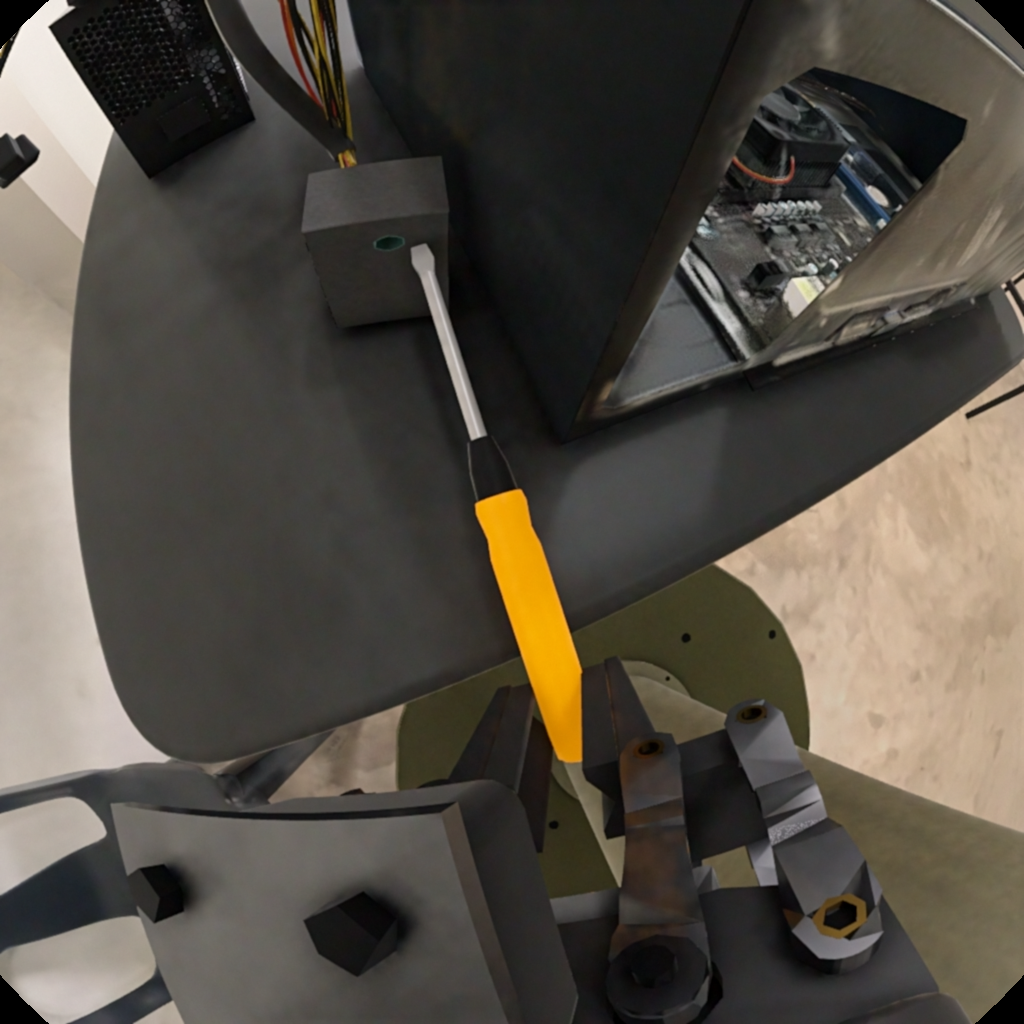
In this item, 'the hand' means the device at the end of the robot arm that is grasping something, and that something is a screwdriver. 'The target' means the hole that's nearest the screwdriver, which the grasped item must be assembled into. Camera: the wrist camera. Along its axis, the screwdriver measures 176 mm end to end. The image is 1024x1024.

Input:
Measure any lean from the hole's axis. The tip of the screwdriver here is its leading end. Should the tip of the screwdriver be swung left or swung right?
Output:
It should be swung right.
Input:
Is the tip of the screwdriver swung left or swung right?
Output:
It's swung left.
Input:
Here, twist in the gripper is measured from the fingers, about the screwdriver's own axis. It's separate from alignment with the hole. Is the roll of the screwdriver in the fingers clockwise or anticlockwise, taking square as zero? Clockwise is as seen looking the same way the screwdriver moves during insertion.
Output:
Clockwise
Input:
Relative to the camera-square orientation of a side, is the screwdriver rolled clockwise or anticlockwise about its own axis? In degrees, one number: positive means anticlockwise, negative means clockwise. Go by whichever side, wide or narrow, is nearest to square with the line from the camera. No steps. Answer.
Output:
-1
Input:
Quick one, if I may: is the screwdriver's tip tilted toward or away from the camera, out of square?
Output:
Toward
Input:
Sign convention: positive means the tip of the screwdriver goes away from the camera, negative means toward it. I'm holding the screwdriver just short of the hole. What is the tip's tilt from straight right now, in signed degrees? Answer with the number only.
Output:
-6
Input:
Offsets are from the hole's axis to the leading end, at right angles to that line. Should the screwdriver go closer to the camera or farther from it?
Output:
Closer
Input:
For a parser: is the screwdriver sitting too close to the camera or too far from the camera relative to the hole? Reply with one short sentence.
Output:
It is too far from the camera.
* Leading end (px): [418, 246]
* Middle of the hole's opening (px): [389, 243]
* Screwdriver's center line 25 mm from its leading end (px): [436, 303]
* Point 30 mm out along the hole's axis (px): [392, 310]
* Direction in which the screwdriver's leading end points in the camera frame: [-0.31, -0.95, 0.04]
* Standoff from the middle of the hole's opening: 2.3 mm
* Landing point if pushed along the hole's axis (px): [418, 241]
